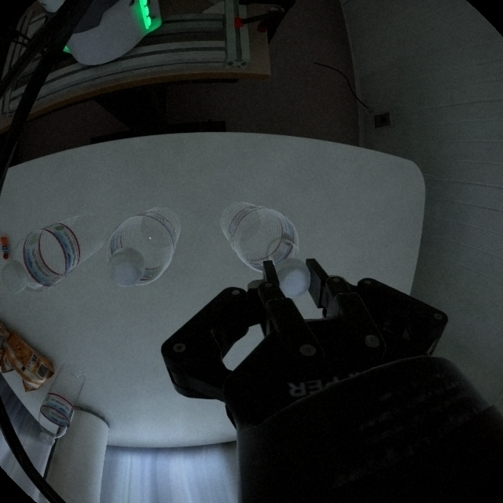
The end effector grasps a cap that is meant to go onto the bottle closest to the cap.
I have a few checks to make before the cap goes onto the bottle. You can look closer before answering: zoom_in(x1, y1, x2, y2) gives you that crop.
zoom_in(240, 240, 340, 340)
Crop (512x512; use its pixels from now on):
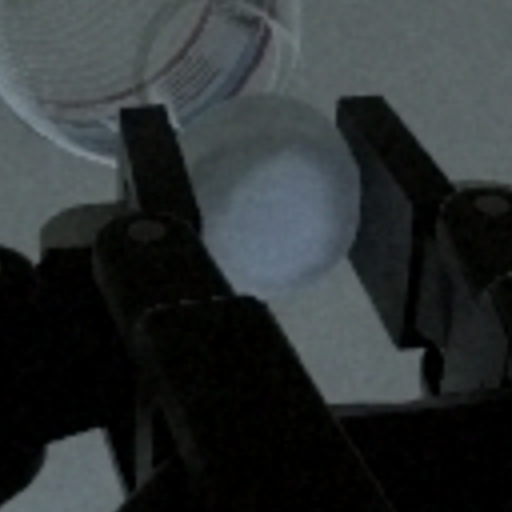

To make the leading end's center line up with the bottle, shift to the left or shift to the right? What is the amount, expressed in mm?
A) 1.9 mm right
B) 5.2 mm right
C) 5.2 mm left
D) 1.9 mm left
A

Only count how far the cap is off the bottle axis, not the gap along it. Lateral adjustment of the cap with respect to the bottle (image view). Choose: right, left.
Right

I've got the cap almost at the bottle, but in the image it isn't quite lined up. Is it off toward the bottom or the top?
bottom

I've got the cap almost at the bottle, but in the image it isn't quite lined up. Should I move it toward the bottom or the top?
top

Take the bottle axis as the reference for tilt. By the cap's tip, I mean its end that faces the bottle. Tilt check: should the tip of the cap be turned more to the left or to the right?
left

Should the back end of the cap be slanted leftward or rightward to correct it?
It should be slanted rightward.
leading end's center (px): [255, 181]
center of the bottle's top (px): [240, 86]
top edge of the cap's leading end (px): [262, 91]
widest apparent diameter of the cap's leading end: 194 px
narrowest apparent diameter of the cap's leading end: 168 px
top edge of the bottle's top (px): [243, 14]
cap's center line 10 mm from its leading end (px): [268, 213]
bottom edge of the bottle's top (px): [236, 155]
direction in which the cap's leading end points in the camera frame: [-0.03, -0.35, 0.94]
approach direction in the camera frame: [-0.25, -0.27, 0.93]
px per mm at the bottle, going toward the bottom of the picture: 6.3
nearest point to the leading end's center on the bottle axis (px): [271, 109]
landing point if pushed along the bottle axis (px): [225, 153]
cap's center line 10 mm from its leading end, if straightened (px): [284, 207]
